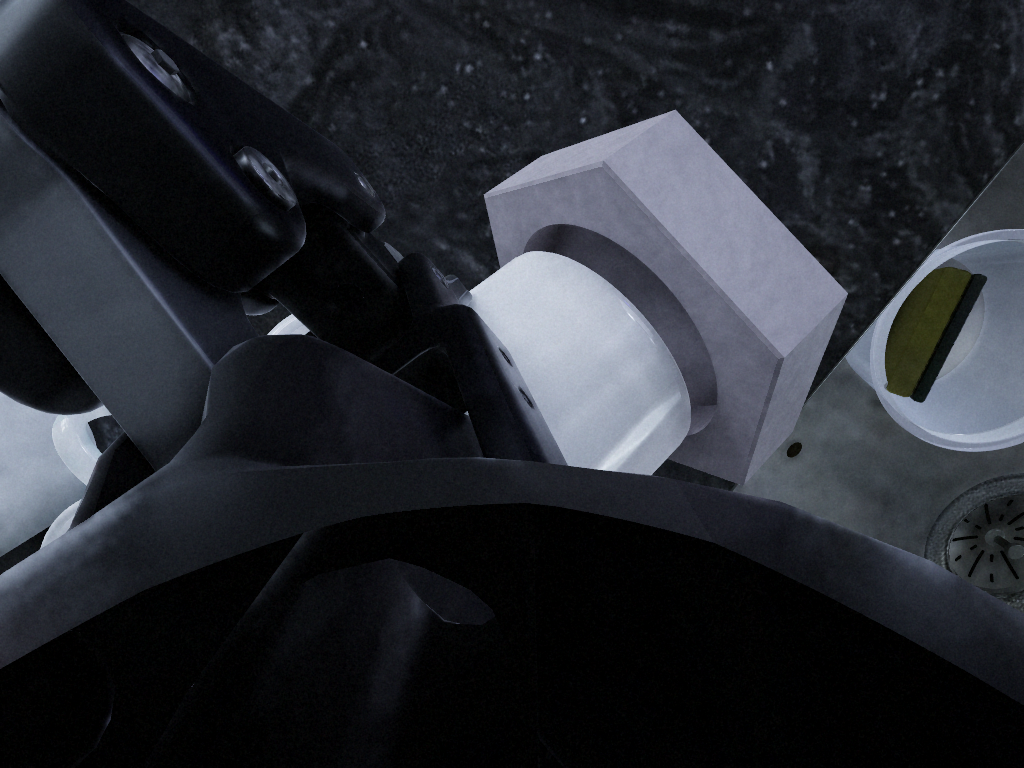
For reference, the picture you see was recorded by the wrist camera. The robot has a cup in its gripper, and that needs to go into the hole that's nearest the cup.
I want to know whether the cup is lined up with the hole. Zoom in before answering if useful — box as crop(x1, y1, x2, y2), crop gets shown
crop(500, 130, 890, 520)
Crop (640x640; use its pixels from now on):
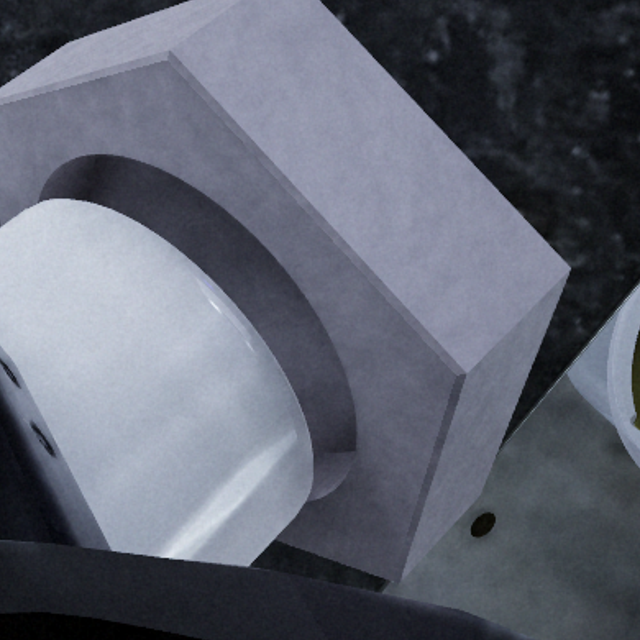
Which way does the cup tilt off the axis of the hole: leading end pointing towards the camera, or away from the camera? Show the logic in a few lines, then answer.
If it were straight, the cup would be seen about 63° from end-on
It's seen about 65° from end-on
Its tail end leans 65 - 63 = 2° away from the camera, so its leading end points towards the camera
So: towards
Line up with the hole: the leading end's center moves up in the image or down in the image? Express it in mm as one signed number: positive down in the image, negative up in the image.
-0.4
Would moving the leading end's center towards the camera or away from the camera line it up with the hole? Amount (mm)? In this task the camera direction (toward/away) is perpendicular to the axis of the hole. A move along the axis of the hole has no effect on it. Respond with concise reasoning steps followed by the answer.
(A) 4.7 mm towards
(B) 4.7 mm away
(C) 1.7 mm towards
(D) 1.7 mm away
Leading end at (158, 361), hole at (178, 340)
Gap along the axis ≈ 4.5 mm
Pushed straight in, it lands at (176, 346)
Its miss has a component of 5.0 px away from the camera
Scale that way ≈ 2.9 px/mm
Offset = 5.0 / 2.9 = 1.7 mm
So: C
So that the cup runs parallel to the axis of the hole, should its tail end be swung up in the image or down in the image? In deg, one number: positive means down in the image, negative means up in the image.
-1
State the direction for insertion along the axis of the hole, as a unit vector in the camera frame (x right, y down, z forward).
[0.73, -0.60, 0.32]
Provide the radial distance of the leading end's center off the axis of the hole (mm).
1.8 mm
